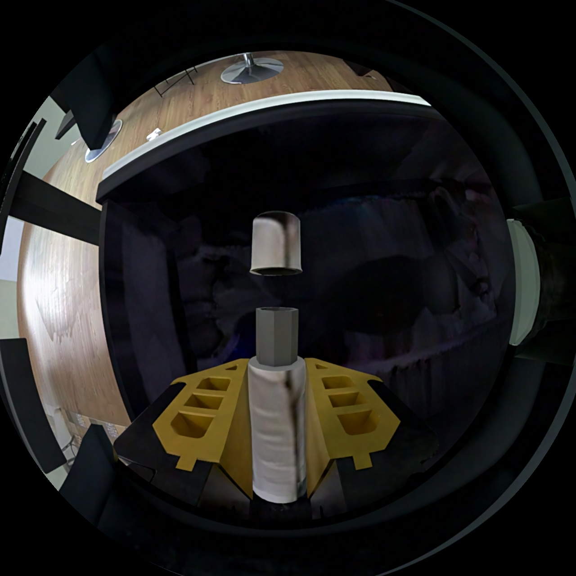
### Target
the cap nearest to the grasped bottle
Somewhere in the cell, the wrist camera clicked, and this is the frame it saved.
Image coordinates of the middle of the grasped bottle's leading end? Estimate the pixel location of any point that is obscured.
(277, 308)
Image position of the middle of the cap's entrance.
(276, 271)
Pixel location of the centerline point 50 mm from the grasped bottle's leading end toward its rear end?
(277, 415)
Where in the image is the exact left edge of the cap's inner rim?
(255, 271)
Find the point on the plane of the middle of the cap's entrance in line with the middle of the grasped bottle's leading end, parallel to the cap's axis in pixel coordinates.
(277, 269)
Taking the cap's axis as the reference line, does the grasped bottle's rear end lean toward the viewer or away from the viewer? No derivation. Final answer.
away
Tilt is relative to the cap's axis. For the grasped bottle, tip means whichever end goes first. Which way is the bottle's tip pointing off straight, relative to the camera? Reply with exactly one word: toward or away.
toward
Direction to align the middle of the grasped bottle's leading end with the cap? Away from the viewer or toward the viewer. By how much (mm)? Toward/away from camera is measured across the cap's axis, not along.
Hard to tell from this view: probably between 1.0 mm away and 13.0 mm away. A closer look or another angle would help.
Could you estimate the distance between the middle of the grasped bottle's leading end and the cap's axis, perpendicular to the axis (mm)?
7.1 mm
